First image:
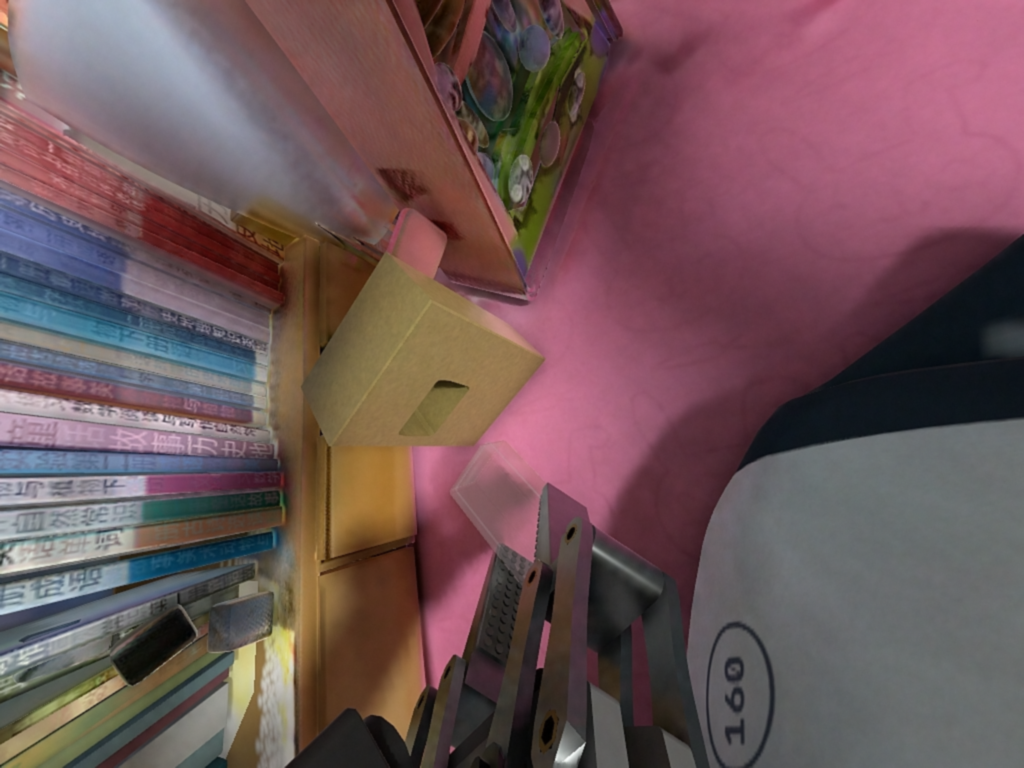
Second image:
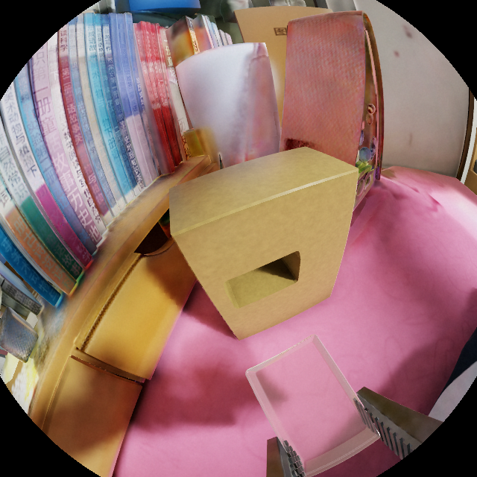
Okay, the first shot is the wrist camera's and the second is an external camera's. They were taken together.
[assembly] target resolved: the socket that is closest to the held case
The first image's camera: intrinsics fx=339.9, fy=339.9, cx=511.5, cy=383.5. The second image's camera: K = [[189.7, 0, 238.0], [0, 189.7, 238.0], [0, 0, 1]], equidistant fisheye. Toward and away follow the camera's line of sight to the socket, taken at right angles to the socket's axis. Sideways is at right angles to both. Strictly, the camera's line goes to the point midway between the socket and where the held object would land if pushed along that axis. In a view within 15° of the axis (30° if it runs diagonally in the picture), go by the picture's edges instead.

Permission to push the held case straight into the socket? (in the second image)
Not yet. Swing the held case's back end 3 deg left and 4 deg towards the camera, pivoting on its leading end. Roll it 6 deg clockwise, as seen from its back end. Move the held case 0.0097 m right and 0.0138 m towards the camera. Then slide it straight in.

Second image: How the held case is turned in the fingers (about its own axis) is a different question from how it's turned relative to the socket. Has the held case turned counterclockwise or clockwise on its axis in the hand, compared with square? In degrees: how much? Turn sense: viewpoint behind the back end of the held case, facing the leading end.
Counterclockwise, 1 deg
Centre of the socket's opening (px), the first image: [435, 410]
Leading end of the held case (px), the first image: [476, 463]
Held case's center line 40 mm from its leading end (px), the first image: [524, 520]
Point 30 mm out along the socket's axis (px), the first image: [463, 449]
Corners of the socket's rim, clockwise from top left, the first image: [439, 378], [471, 386], [432, 436], [396, 435]
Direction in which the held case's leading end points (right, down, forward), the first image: [-0.66, -0.61, 0.44]
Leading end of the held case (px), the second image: [281, 354]
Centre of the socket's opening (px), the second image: [265, 282]
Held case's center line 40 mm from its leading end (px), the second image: [320, 420]
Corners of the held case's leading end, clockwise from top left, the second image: [241, 369], [315, 329], [312, 339], [252, 371]
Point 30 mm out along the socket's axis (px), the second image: [293, 331]
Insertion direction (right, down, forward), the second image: [-0.32, -0.58, 0.75]
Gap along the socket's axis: 0.0338 m
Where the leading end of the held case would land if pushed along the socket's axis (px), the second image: [255, 302]
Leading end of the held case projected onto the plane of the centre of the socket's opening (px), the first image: [445, 421]
